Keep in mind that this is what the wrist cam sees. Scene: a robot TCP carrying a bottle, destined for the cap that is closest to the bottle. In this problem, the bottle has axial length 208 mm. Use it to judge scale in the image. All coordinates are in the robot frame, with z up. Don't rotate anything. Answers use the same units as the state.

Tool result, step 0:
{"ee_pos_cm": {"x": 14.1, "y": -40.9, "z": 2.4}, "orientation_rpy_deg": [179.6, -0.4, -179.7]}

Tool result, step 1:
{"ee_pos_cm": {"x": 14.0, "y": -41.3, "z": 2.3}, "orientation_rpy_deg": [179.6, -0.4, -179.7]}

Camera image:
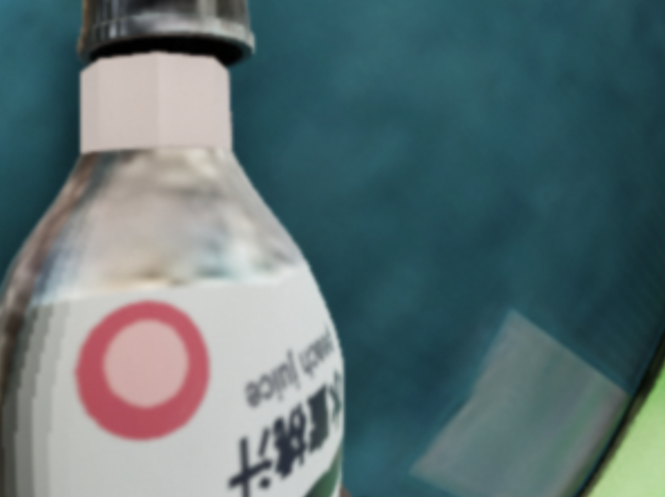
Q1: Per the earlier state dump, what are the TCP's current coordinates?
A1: {"x": 14.0, "y": -41.3, "z": 2.3}

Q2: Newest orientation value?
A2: [179.6, -0.4, -179.7]

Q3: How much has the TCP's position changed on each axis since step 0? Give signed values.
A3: {"x": -0.1, "y": -0.4, "z": -0.1}
